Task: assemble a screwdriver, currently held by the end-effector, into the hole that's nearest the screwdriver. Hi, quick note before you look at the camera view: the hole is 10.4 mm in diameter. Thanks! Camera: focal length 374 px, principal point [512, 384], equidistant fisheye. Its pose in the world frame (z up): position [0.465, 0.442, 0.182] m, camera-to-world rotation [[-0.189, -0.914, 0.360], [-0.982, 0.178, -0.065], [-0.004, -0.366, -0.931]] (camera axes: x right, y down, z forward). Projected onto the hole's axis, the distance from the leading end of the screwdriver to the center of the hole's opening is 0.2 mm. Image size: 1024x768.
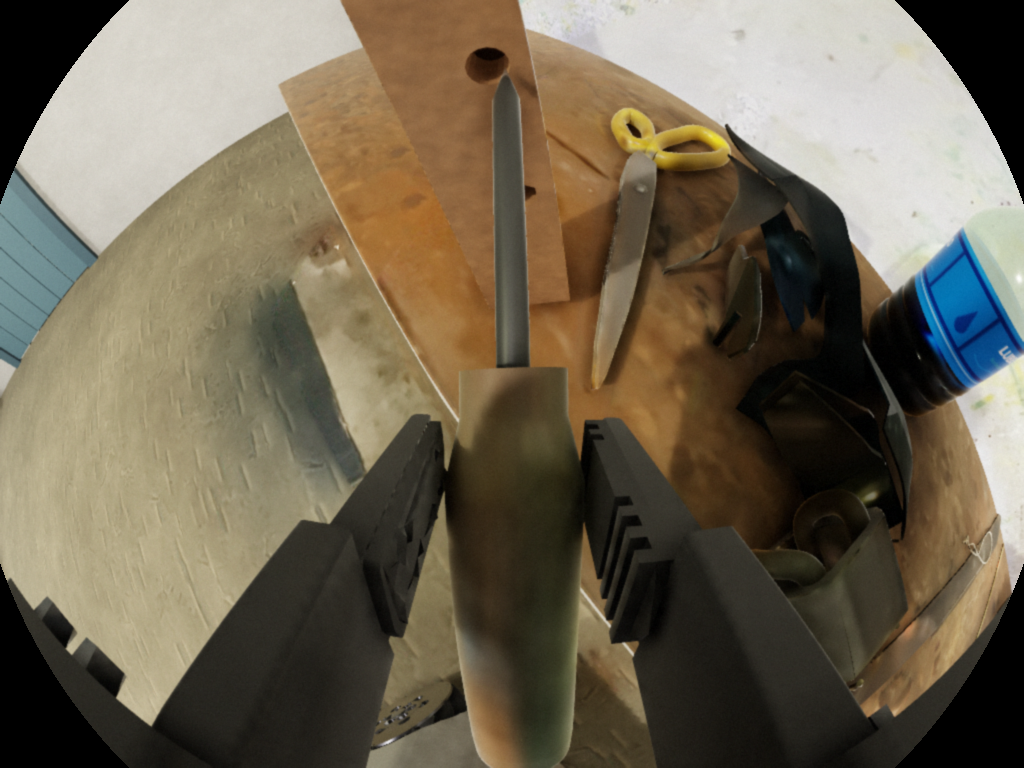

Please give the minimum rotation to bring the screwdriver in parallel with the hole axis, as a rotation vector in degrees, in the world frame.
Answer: [4, 21, -1]

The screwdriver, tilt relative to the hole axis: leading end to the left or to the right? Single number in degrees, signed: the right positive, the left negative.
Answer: -3

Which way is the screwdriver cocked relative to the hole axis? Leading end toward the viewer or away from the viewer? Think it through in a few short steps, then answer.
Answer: If it were straight, the screwdriver would be seen about 20° from end-on
It's seen about 41° from end-on
Its back end leans 41 - 20 = 21° away from the viewer, so its leading end points toward the viewer
So: Toward

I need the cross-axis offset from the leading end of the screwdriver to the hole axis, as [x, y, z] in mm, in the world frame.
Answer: [0.7, 4.1, 0.3]

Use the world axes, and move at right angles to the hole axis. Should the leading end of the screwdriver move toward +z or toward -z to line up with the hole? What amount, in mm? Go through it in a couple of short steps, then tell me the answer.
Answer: Move to the right ≈ -4.1 mm, along [-0.18, -0.98, -0.08]
Move away from the viewer ≈ 0.0 mm, along [0.01, 0.07, -1.00]
z: -4.1 × -0.08 + 0.0 × -1.0 = 0.3 mm
So: +z, 0.3 mm

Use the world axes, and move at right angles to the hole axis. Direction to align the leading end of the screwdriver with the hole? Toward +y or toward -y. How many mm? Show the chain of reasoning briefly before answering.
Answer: Move to the right ≈ -4.1 mm, along [-0.18, -0.98, -0.08]
Move away from the viewer ≈ 0.0 mm, along [0.01, 0.07, -1.00]
y: -4.1 × -0.98 + 0.0 × 0.07 = 4.0 mm
So: +y, 4.0 mm

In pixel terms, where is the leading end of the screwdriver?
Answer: [505, 67]

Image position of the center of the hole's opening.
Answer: [487, 66]

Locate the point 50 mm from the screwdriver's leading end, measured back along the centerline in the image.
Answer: [511, 252]

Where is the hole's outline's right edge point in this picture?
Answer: [510, 67]

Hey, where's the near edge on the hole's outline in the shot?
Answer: [488, 47]

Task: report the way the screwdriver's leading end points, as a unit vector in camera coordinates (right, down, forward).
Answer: [-0.03, -1.00, 0.00]

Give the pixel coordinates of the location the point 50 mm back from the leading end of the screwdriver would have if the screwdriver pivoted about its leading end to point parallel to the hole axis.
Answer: [505, 186]

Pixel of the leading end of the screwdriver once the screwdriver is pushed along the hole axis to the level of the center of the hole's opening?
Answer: [505, 66]
